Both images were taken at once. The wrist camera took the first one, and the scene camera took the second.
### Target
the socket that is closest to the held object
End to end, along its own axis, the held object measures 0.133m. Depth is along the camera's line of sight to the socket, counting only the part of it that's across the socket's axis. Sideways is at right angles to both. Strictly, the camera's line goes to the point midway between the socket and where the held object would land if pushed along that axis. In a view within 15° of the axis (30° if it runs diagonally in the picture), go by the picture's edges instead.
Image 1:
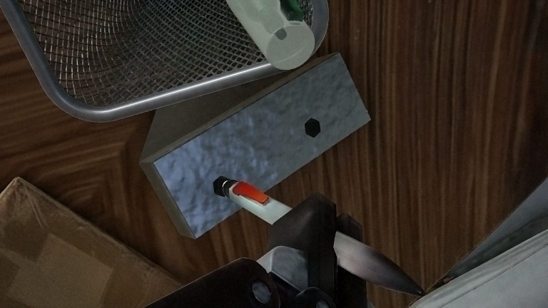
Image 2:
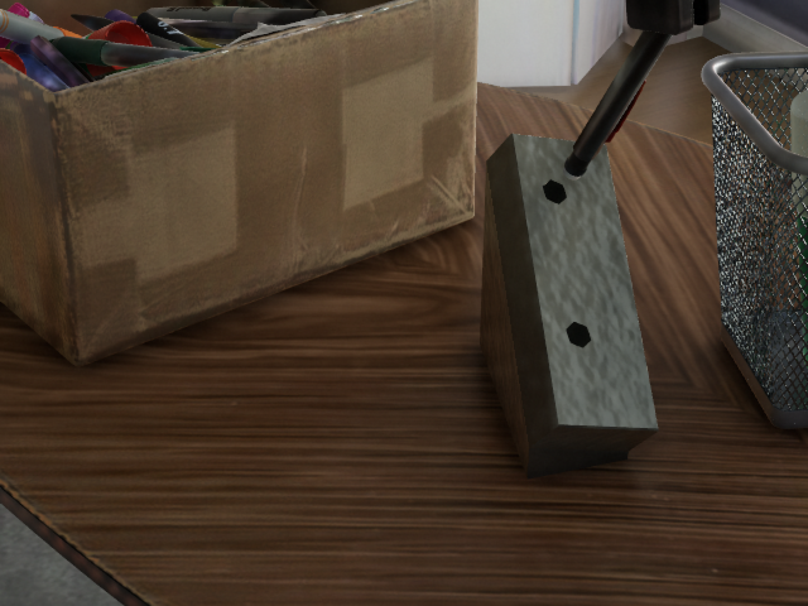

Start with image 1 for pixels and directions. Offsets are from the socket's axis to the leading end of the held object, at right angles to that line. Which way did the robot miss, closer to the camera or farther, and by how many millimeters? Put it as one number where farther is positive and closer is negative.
-1.6 mm

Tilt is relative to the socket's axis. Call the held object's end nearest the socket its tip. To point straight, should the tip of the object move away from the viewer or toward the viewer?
toward

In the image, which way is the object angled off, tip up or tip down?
Tip up

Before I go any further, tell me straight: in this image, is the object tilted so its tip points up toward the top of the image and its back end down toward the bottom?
Yes

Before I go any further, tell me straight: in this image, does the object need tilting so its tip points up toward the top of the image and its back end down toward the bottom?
No
